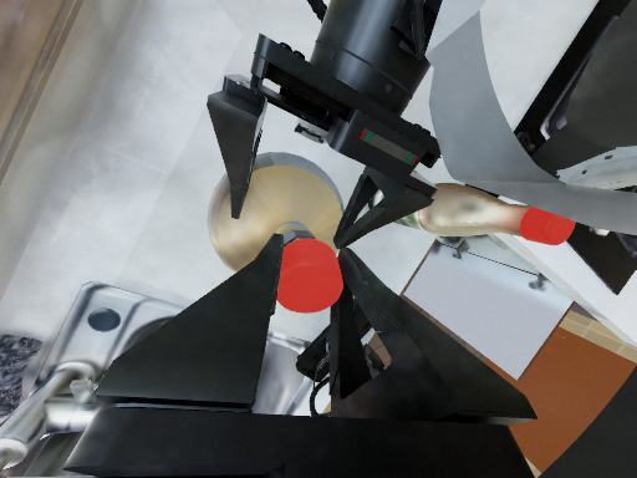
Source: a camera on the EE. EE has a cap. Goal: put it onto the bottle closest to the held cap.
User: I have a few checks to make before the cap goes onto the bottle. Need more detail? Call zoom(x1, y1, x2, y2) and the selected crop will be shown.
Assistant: zoom(250, 180, 380, 310)
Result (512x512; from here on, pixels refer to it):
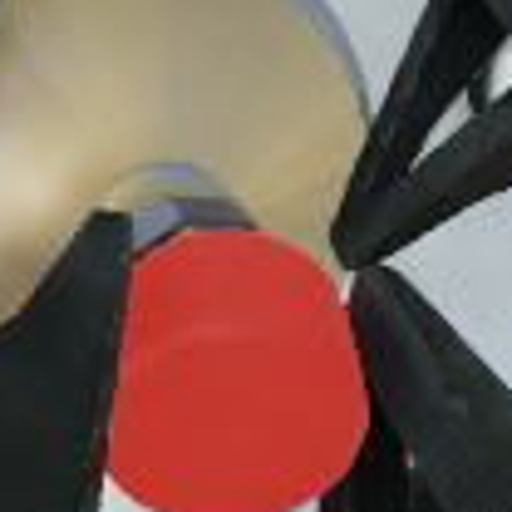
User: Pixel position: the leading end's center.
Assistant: [224, 326]
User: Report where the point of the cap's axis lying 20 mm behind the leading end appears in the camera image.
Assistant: [229, 436]
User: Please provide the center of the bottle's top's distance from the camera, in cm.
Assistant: 12.1 cm
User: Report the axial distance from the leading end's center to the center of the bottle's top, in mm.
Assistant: 7.7 mm
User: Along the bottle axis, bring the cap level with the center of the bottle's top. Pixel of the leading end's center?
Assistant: [212, 307]
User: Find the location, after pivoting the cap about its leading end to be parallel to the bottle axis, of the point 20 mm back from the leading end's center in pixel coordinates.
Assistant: [264, 389]
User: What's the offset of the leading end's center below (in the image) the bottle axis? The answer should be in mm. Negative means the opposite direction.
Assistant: 0.2
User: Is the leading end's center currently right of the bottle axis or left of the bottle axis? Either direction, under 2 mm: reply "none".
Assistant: none
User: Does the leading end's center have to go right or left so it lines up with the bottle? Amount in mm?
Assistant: Left, 0.6 mm
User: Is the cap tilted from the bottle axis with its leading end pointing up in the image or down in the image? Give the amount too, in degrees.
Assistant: Up, 17°
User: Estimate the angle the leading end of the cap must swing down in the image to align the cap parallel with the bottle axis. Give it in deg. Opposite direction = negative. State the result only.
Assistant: 17
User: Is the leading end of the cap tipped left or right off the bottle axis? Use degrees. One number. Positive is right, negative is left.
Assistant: 11
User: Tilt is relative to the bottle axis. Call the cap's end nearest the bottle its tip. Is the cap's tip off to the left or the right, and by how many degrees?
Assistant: The right, 11°
